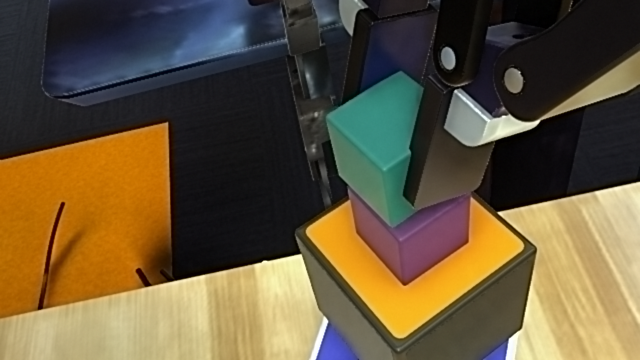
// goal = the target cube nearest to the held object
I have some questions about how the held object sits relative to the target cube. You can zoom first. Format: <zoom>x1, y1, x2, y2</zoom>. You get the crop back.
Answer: <zoom>280, 80, 560, 360</zoom>
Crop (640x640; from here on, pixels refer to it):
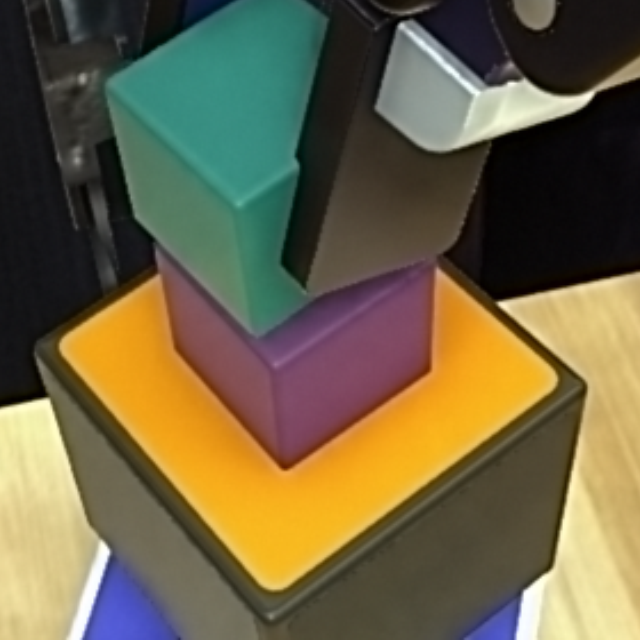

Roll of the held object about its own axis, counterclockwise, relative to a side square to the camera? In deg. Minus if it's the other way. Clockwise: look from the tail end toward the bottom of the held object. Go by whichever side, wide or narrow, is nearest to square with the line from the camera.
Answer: 33

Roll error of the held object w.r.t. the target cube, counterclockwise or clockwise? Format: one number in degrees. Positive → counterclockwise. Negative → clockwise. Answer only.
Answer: 1

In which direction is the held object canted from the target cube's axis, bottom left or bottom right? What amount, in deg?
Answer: right, 1°

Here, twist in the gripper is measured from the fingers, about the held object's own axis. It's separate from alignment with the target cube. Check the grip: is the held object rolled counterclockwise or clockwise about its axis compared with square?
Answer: counterclockwise
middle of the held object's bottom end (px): (273, 222)
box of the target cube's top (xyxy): [148, 138, 441, 370]
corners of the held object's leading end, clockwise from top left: (132, 217), (287, 114), (420, 227), (257, 342)
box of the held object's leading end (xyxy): [132, 114, 420, 342]
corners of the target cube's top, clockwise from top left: (148, 238), (308, 138), (441, 258), (273, 370)
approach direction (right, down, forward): [0.15, 0.62, 0.77]
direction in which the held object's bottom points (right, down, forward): [0.17, 0.61, 0.77]
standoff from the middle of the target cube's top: 1.3 mm
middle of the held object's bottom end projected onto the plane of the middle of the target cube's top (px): (274, 228)
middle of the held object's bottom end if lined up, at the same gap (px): (291, 241)
